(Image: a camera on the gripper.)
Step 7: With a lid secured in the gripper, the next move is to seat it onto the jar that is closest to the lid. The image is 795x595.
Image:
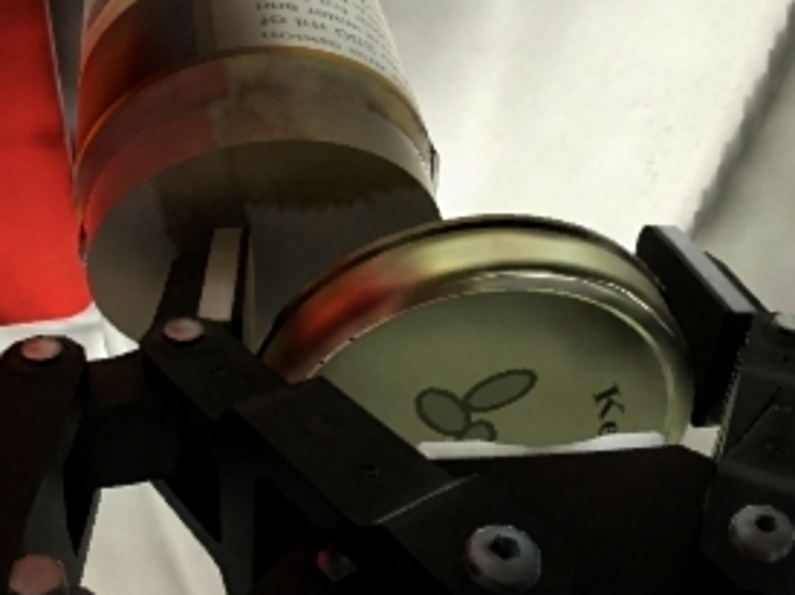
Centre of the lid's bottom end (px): (467, 404)
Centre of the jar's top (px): (267, 271)
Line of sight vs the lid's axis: 45 degrees
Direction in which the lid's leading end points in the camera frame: [0.04, -0.49, 0.87]
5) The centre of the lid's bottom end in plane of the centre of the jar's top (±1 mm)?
No
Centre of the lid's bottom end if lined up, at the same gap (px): (291, 432)
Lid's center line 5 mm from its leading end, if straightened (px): (474, 430)
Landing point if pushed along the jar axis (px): (423, 249)
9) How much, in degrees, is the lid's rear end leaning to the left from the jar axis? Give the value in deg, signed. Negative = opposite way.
3
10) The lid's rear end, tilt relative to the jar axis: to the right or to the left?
Left
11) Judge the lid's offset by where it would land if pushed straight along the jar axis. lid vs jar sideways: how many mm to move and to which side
29.3 mm, left
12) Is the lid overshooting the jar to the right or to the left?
right
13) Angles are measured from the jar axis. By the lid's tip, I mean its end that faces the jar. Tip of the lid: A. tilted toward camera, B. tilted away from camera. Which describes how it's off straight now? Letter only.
B
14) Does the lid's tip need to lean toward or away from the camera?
It needs to lean toward the camera.
